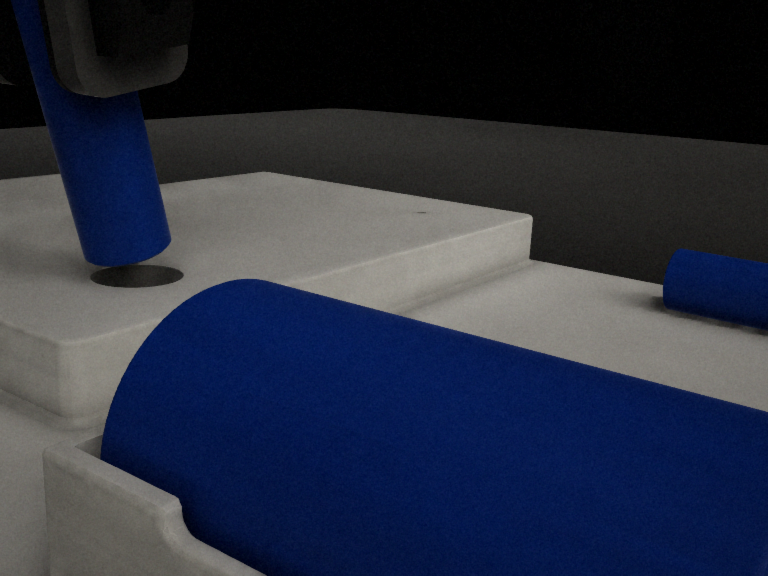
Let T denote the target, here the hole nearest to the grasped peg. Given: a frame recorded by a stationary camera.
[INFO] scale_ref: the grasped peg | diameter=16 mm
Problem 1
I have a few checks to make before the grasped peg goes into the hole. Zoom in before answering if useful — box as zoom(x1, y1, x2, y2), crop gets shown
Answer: zoom(0, 30, 350, 380)
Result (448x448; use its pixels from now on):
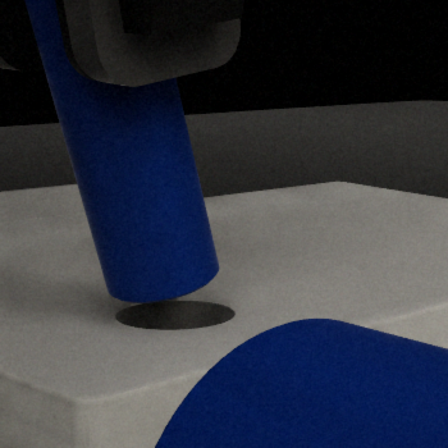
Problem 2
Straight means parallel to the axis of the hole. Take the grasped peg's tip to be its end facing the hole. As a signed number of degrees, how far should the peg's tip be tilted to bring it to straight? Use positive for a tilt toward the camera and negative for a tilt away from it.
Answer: +10°
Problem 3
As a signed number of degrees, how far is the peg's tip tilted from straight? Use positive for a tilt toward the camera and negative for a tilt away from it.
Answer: -10°
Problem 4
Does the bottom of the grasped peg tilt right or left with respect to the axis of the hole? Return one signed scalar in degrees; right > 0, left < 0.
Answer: 11
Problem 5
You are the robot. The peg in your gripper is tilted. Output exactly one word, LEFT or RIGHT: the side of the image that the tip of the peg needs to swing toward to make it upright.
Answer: LEFT
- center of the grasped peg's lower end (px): [164, 280]
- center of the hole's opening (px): [176, 313]
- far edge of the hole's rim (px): [175, 299]
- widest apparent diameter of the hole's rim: 118 px
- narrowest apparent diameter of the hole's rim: 29 px
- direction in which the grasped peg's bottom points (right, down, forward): [0.10, 0.88, 0.46]
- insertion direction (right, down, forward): [-0.04, 0.96, 0.27]
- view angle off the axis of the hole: 75°
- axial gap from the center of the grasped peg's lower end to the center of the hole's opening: 5.3 mm
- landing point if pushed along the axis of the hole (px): [166, 315]
